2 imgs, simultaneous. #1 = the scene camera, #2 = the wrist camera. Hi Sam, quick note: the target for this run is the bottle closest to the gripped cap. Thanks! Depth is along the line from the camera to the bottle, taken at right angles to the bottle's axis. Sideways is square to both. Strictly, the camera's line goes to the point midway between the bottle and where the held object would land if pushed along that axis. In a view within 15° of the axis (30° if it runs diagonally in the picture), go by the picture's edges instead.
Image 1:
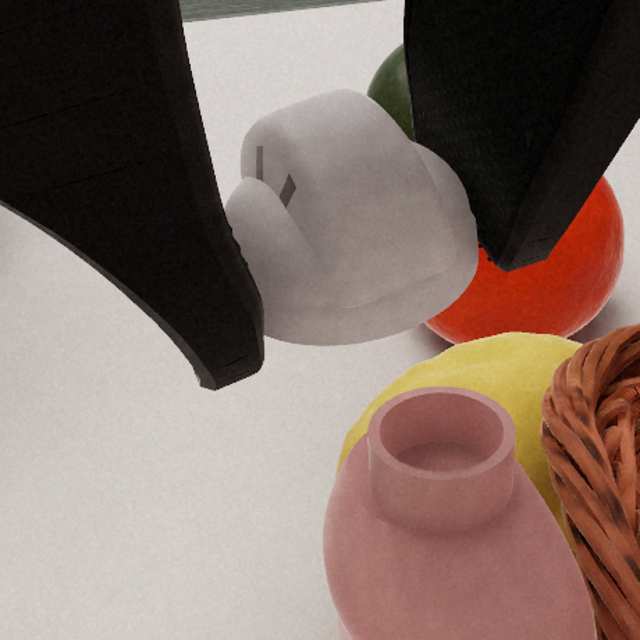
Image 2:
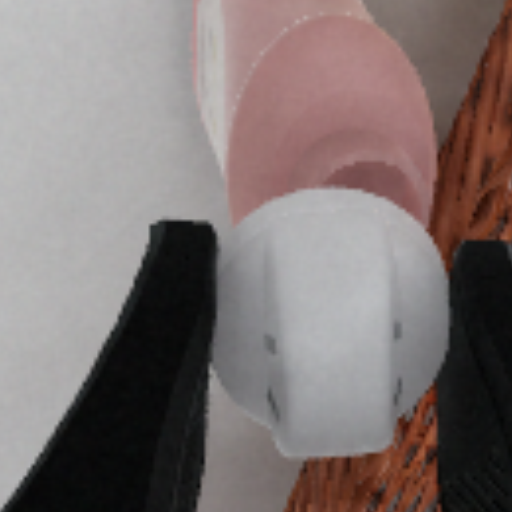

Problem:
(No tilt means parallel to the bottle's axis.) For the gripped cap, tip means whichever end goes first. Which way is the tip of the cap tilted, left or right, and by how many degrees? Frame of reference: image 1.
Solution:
Right, 5 degrees

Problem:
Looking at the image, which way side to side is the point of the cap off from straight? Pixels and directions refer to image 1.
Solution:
Right

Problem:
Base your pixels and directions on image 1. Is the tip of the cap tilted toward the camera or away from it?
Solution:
away

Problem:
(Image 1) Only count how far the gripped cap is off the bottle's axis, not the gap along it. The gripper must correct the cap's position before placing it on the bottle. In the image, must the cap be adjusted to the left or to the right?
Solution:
To the right

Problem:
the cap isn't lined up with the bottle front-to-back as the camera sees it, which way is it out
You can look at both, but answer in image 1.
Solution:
forward, toward the camera
